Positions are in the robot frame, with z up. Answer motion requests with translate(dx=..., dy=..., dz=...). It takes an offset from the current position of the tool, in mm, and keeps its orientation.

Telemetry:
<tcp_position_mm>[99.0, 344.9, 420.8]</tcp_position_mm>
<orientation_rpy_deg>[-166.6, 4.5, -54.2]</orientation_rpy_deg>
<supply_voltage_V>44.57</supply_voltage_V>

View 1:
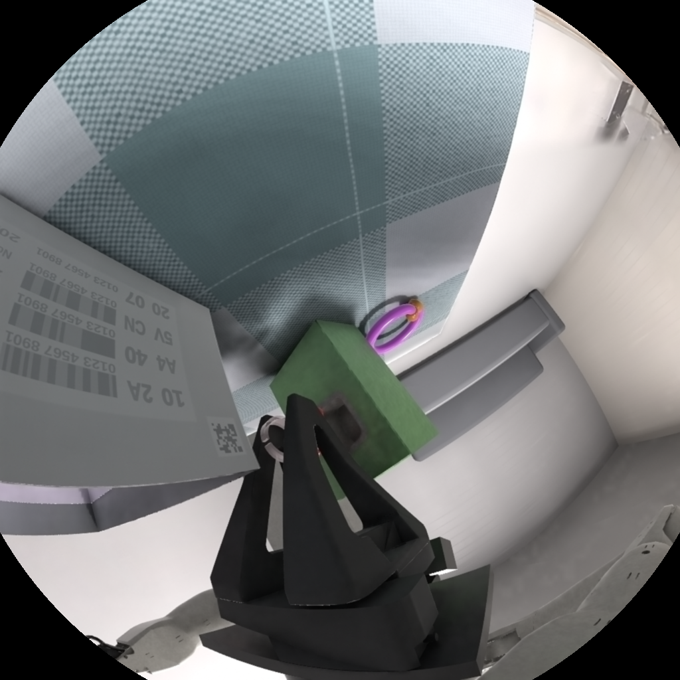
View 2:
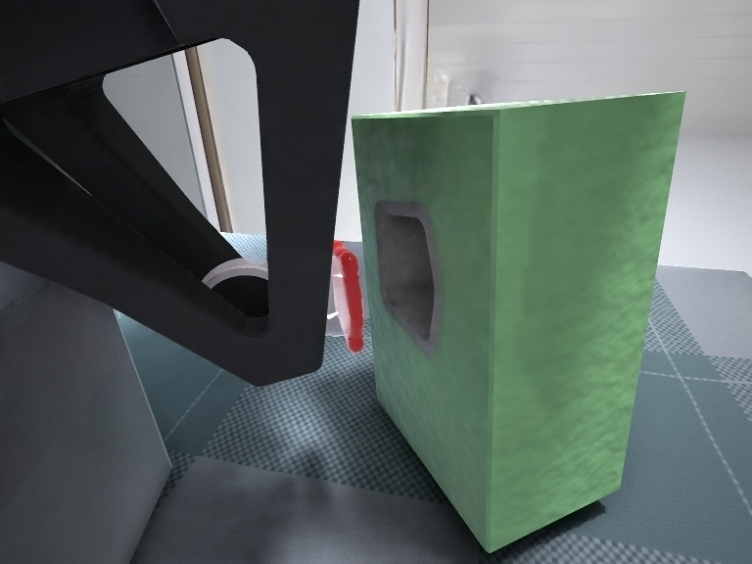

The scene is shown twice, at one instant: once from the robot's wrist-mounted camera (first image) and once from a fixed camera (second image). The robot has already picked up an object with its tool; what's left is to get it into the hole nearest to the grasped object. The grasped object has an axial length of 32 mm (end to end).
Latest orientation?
[-166.6, 4.5, -54.2]

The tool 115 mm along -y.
translate(dx=0.0, dy=-115.0, dz=0.0)
